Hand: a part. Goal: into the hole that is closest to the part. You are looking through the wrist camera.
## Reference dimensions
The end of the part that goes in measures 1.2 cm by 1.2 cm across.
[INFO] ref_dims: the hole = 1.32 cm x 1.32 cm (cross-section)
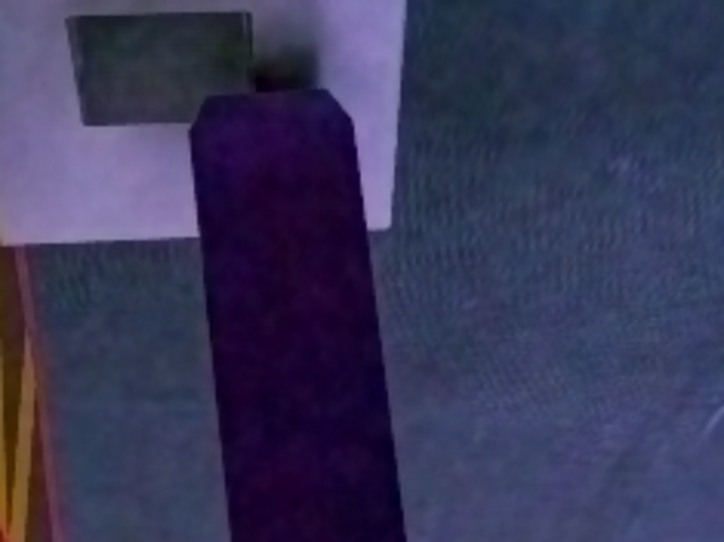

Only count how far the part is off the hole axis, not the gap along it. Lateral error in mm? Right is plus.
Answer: 7.4 mm

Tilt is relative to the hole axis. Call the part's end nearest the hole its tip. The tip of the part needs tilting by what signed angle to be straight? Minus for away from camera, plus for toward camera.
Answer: +2°

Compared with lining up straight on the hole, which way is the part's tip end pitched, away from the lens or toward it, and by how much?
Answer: Away from the lens, 2°

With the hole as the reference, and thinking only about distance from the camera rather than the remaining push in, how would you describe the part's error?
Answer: Further from the camera than the target

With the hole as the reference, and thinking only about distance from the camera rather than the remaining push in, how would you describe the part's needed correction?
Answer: Closer to the camera

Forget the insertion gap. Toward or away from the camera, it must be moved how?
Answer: Toward the camera
